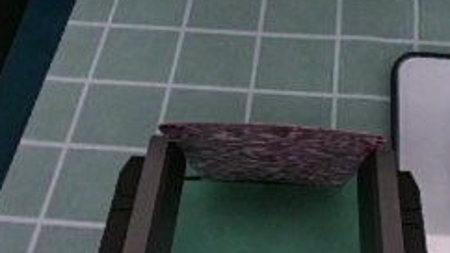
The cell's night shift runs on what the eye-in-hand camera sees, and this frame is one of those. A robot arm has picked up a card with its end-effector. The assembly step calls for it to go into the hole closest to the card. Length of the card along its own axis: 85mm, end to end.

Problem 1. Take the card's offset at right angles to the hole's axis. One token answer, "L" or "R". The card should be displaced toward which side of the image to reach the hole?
L
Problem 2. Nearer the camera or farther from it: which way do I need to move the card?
Farther from it.
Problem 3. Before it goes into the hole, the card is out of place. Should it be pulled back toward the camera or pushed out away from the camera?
Pushed out
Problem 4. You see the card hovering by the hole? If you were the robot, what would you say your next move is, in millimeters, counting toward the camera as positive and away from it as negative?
-6.3 mm
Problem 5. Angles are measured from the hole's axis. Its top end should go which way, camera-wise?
Away from the camera.
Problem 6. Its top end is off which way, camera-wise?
Toward the camera.
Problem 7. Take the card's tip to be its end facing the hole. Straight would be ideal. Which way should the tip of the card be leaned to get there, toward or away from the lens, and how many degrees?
Toward the lens, 6°
